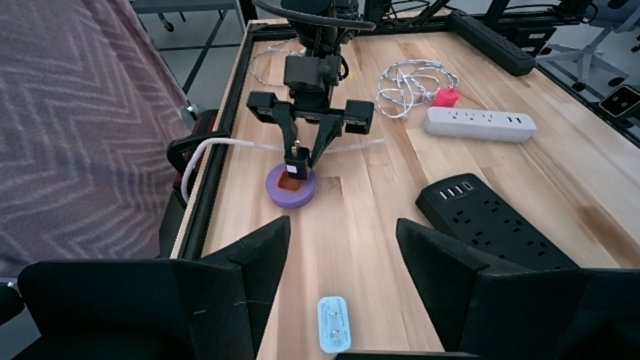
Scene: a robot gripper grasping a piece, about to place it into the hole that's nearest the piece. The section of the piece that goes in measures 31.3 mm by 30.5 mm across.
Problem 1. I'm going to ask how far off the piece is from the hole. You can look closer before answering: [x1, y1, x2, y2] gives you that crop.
[240, 120, 340, 220]
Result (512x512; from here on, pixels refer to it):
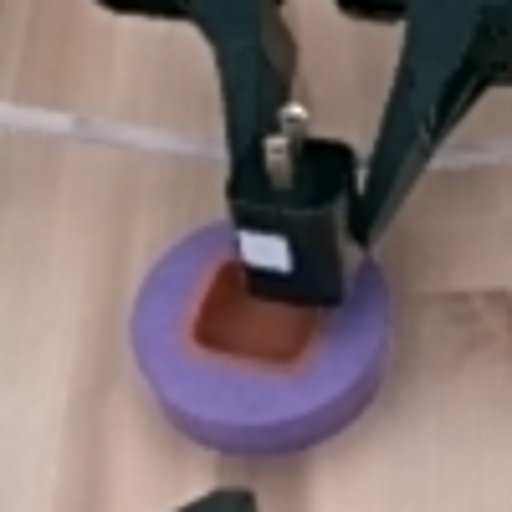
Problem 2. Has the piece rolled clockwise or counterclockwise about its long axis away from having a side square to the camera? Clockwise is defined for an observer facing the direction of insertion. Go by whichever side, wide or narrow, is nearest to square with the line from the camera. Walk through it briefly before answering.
Across its bottom, its midline runs from (254, 261) to (356, 276)
Square to the camera, that would run from (251, 276) to (357, 261)
So it's rolled about 23° clockwise
Answer: clockwise
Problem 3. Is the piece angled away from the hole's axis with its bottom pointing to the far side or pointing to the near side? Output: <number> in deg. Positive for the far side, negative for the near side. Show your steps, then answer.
Bottom at (305, 268)
50 mm back along its center line: (285, 135)
If it were straight, that would be at (285, 149)
The difference has a component of 14.6 px to the far side
At about 2.83 px/mm, that's 14.6 / 2.83 = 5.2 mm
Its rear end leans asin(5.2 / 50) = 6° that way, so its bottom points to the near side
Answer: -6
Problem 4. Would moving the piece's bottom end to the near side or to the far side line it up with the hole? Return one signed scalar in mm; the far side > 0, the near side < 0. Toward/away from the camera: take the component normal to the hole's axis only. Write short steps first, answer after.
Bottom at (305, 268), hole at (259, 309)
Gap along the axis ≈ 7.9 mm
Pushed straight in, it lands at (307, 284)
Its miss has a component of 15.4 px to the far side
Scale that way ≈ 2.71 px/mm
Offset = 15.4 / 2.71 = 5.7 mm
Answer: -5.7
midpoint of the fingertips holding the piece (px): (305, 239)
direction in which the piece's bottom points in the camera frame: [0.03, 0.66, 0.75]
